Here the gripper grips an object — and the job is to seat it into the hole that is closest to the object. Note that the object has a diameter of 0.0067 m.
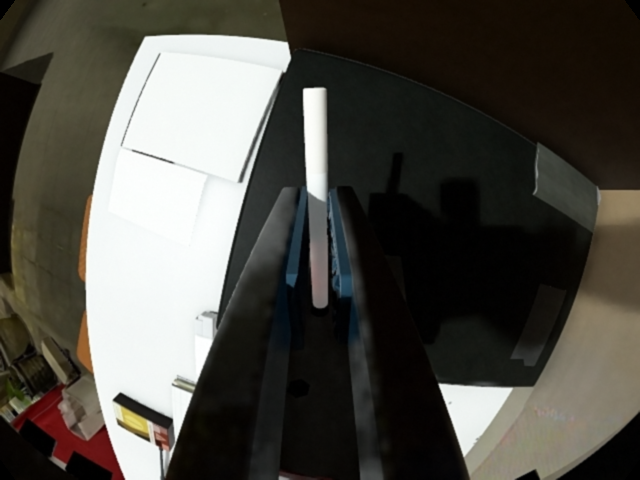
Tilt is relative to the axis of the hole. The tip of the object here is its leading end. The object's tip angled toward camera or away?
away
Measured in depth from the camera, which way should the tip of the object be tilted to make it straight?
Toward the camera
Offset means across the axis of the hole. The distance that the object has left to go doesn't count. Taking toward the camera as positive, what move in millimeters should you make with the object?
2.2 mm
